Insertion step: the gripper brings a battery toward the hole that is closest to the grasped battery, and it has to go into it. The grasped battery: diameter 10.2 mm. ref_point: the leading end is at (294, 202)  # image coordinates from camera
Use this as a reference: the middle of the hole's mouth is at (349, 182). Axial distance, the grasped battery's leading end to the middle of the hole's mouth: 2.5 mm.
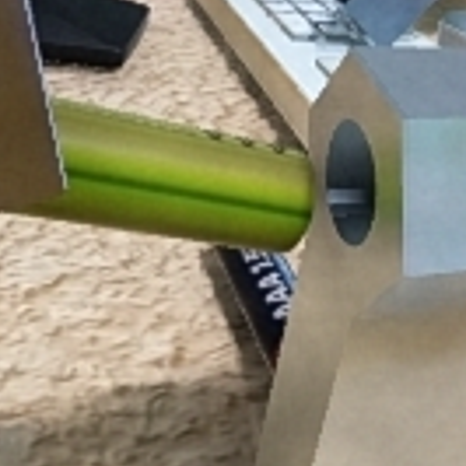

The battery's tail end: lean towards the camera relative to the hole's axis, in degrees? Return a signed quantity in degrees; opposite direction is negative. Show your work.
If it were straight, the battery would be seen about 70° from end-on
It's seen about 62° from end-on
Its tail end leans 70 - 62 = 8° towards the camera, so its leading end points away from the camera
Answer: 8
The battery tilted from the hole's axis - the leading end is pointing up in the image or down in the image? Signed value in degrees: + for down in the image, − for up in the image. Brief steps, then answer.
Leading end at (294, 202)
20 mm back along its center line: (97, 165)
If it were straight, that would be at (85, 215)
The difference has a component of 48.5 px up in the image
At about 11.46 px/mm, that's 48.5 / 11.46 = 4.2 mm
Its tail end leans asin(4.2 / 20) = 12° that way, so its leading end points down in the image
Answer: 12
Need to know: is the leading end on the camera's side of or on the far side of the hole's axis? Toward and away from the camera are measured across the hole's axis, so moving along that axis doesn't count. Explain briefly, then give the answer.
Leading end at (294, 202), hole at (349, 182)
Gap along the axis ≈ 2.5 mm
Pushed straight in, it lands at (317, 200)
Its miss has a component of 32.7 px away from the camera
Scale that way ≈ 3.96 px/mm
Offset = 32.7 / 3.96 = 8.3 mm
Answer: Far side
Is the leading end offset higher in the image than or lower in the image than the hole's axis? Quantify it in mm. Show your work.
Leading end at (294, 202), hole at (349, 182)
Gap along the axis ≈ 2.5 mm
Pushed straight in, it lands at (317, 200)
Its miss has a component of 16.5 px down in the image
Scale that way ≈ 10.63 px/mm
Offset = 16.5 / 10.63 = 1.6 mm
Answer: 1.6 mm lower
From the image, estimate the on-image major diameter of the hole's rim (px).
127
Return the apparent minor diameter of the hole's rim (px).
50
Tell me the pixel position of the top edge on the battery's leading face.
(301, 150)
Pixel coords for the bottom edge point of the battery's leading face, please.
(286, 255)
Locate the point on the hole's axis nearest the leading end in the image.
(324, 183)
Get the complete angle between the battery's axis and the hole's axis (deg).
15
